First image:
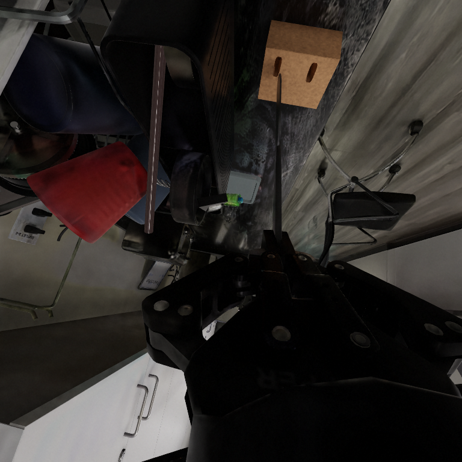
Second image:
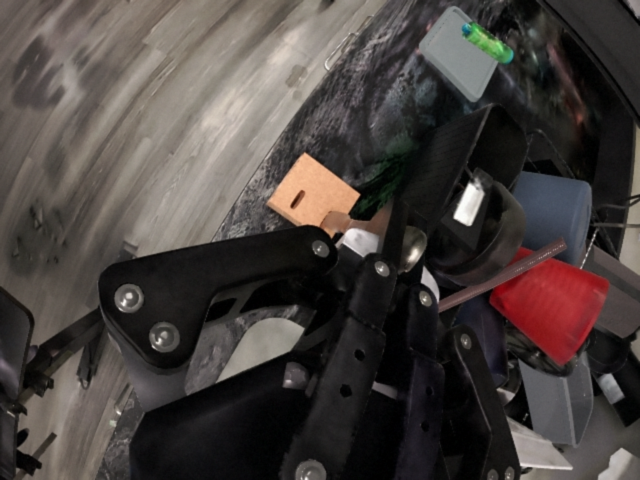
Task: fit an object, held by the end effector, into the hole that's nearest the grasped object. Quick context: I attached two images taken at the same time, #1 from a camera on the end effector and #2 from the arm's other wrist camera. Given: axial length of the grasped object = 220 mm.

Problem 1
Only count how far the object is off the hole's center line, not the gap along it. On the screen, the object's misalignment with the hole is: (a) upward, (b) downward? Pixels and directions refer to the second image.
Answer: (a) upward
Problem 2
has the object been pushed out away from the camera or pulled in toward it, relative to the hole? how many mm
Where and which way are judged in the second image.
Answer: pulled in toward the camera, 2.6 mm
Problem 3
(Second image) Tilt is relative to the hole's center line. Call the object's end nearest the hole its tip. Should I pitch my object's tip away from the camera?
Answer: No.
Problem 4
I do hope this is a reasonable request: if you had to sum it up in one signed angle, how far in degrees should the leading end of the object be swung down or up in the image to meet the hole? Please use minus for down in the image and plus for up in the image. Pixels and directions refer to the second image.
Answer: -4.5°
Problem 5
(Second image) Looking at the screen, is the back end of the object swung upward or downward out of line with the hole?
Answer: downward
